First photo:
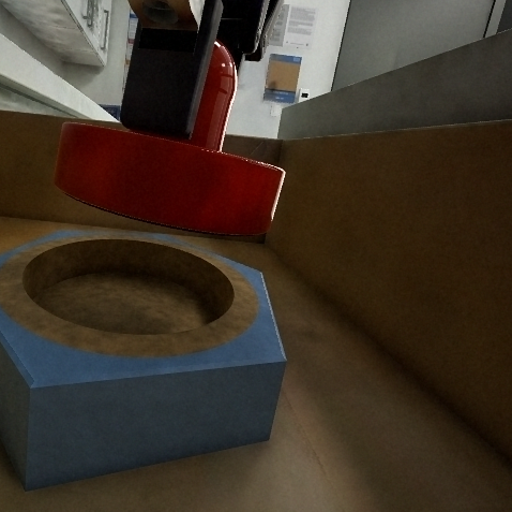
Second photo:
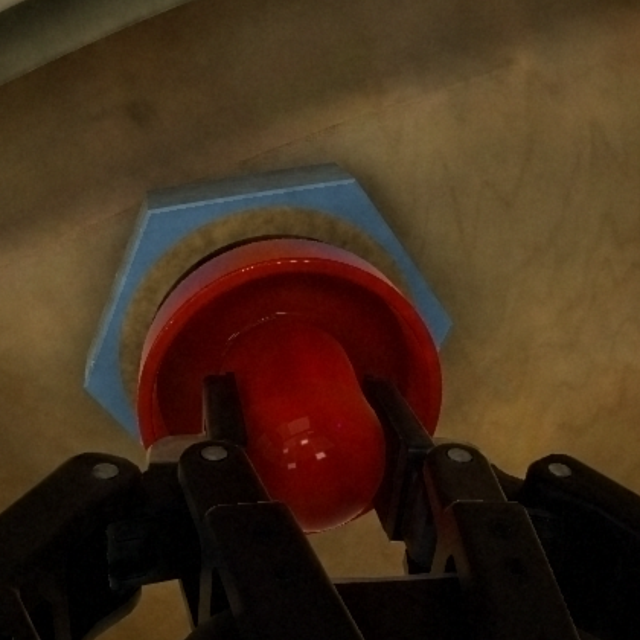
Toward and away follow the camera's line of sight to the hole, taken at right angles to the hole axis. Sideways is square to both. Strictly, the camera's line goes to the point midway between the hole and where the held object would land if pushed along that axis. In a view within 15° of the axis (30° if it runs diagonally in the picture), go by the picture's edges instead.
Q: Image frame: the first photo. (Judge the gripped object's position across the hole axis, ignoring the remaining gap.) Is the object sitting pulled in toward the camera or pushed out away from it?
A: Pulled in toward the camera, 1 mm.

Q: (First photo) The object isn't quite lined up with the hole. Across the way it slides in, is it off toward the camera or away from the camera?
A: toward

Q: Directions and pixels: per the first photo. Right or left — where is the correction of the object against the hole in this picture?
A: Left

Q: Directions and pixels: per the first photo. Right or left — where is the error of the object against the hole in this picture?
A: Right

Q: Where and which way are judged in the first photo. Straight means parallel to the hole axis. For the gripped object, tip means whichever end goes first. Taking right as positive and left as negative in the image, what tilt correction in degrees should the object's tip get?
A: 5.3°

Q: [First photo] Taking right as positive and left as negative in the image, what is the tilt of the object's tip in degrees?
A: -5.3°

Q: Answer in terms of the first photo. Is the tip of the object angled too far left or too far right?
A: Too far left
